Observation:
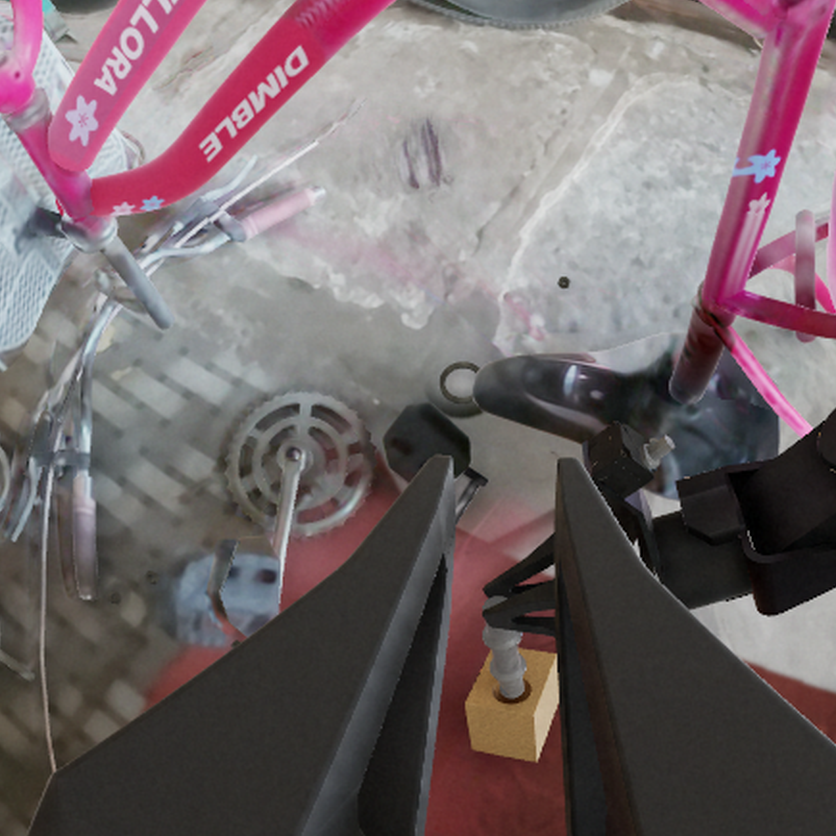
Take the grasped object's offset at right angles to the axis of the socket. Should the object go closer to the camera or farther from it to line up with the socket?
Farther

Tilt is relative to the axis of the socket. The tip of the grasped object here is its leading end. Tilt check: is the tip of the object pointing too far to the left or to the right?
right

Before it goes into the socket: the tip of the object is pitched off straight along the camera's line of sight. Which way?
Away from the lens

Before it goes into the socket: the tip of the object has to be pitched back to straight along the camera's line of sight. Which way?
Toward the lens

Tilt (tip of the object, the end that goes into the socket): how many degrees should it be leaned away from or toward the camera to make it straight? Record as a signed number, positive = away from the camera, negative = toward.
-13°
